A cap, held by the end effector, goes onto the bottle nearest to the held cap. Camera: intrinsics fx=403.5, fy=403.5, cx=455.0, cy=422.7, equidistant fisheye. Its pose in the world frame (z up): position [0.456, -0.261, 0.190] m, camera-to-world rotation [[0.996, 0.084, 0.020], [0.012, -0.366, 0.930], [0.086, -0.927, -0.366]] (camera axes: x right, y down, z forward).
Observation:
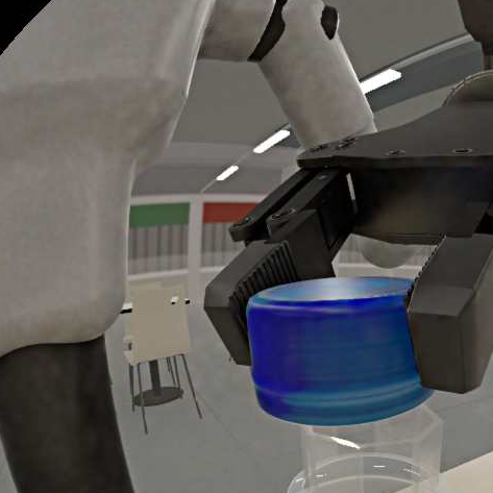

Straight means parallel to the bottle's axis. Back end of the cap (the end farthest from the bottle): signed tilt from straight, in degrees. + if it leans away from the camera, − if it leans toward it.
-5°
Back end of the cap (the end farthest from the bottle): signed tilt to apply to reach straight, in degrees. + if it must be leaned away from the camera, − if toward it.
5°
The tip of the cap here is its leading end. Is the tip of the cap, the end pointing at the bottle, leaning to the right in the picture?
Yes
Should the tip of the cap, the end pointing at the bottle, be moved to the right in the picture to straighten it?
No
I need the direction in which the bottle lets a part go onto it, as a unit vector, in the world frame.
[0.00, 0.00, -1.00]
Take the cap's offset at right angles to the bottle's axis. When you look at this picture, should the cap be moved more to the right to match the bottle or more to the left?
right
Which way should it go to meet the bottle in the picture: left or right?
Right
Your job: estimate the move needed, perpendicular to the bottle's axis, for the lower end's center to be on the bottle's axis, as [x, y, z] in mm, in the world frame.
[4.0, 1.3, 0.0]
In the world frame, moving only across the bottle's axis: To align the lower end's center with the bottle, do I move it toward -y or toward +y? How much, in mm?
+y, 1.3 mm
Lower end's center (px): [346, 385]
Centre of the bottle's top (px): [369, 416]
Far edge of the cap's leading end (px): [348, 357]
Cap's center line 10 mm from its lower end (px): [342, 329]
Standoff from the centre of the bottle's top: 5.9 mm
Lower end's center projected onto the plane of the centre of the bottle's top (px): [346, 417]
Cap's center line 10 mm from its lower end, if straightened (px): [347, 328]
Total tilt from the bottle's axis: 6 degrees
